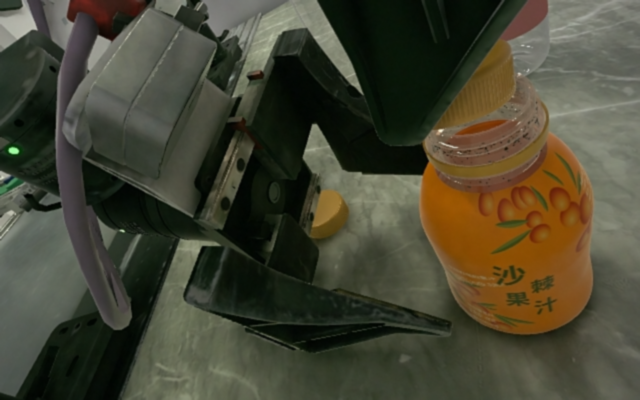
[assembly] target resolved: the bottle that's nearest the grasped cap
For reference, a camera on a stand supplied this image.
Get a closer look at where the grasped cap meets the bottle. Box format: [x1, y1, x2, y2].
[350, 0, 590, 240]
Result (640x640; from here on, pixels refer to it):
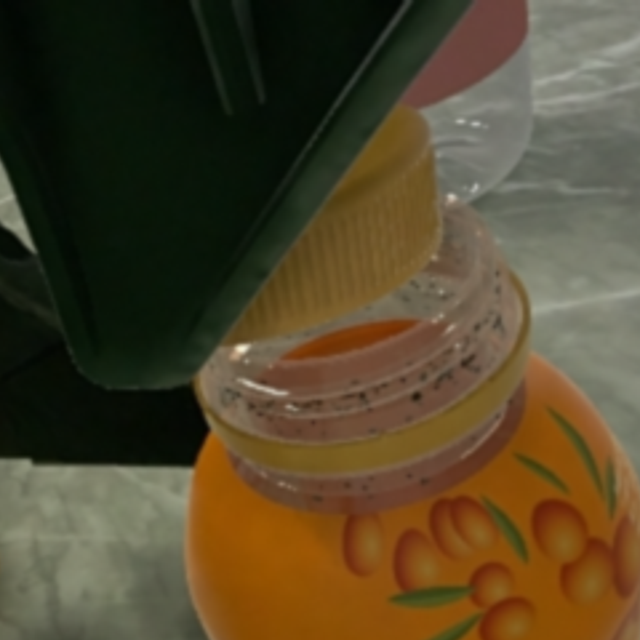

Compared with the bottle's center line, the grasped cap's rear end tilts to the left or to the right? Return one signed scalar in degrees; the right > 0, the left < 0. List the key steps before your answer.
Bottom at (256, 267)
10 mm back along its center line: (242, 188)
If it were straight, that would be at (236, 197)
The difference has a component of 7.8 px to the right
At about 9.28 px/mm, that's 7.8 / 9.28 = 0.8 mm
Its rear end leans asin(0.8 / 10) = 5° that way, so its bottom points to the left
Final answer: 5

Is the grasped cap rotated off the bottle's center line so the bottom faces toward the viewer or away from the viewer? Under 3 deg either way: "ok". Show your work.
Bottom at (256, 267)
10 mm back along its center line: (242, 188)
If it were straight, that would be at (236, 197)
The difference has a component of 8.3 px away from the viewer
At about 4.33 px/mm, that's 8.3 / 4.33 = 1.9 mm
Its rear end leans asin(1.9 / 10) = 11° that way, so its bottom points toward the viewer
Final answer: toward
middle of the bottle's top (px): (333, 273)
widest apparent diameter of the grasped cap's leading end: 359 px
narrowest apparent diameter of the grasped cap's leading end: 129 px
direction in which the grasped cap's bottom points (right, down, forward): [0.34, 0.79, 0.51]
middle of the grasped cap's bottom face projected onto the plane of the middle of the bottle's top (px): (266, 302)
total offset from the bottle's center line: 8.4 mm
